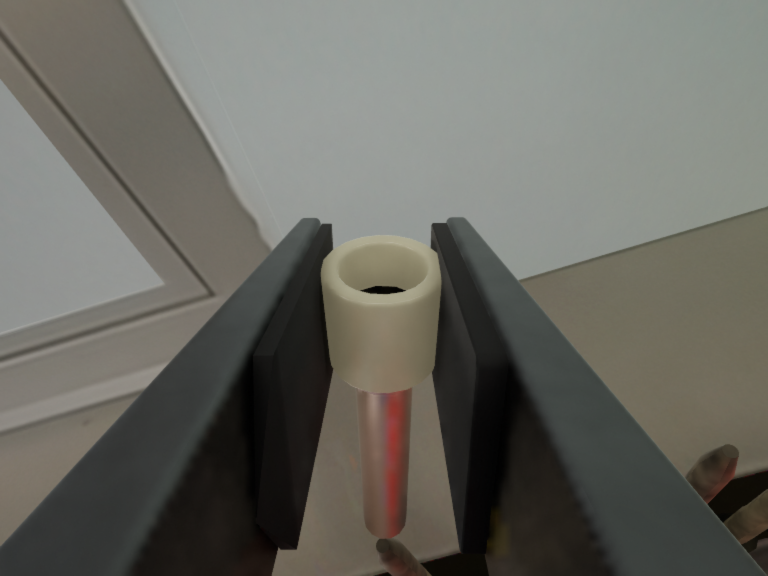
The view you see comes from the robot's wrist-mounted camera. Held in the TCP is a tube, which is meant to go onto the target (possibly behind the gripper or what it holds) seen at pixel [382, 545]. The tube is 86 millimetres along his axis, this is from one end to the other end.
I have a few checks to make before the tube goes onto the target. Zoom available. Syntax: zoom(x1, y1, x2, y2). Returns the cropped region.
zoom(330, 460, 440, 570)
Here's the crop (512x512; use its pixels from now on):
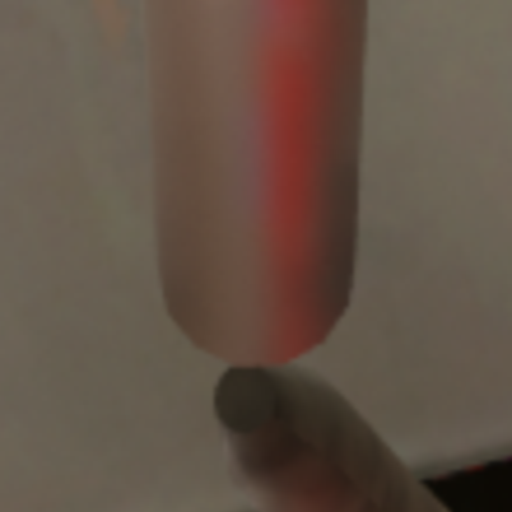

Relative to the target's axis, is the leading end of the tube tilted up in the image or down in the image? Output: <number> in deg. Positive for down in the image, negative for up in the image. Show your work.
Leading end at (256, 264)
20 mm back along its center line: (254, 85)
If it were straight, that would be at (172, 164)
The difference has a component of 78.2 px up in the image
At about 18.92 px/mm, that's 78.2 / 18.92 = 4.1 mm
Its tail end leans asin(4.1 / 20) = 12° that way, so its leading end points down in the image
=> 12

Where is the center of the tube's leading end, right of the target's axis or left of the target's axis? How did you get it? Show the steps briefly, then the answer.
Leading end at (256, 264), target at (244, 397)
Gap along the axis ≈ 7.8 mm
Pushed straight on, it lands at (284, 297)
Its miss has a component of 39.8 px right
Scale that way ≈ 15.39 px/mm
Offset = 39.8 / 15.39 = 2.6 mm
=> right

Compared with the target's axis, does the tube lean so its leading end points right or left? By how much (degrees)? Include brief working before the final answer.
Leading end at (256, 264)
20 mm back along its center line: (254, 85)
If it were straight, that would be at (172, 164)
The difference has a component of 77.4 px right
At about 17.65 px/mm, that's 77.4 / 17.65 = 4.4 mm
Its tail end leans asin(4.4 / 20) = 13° that way, so its leading end points left
=> left, 13°

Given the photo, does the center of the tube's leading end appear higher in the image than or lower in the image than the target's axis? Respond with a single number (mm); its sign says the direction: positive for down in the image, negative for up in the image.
-5.5

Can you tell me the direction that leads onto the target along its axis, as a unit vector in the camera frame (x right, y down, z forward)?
[0.23, 0.65, 0.73]

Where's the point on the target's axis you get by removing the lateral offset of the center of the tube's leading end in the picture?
(214, 368)
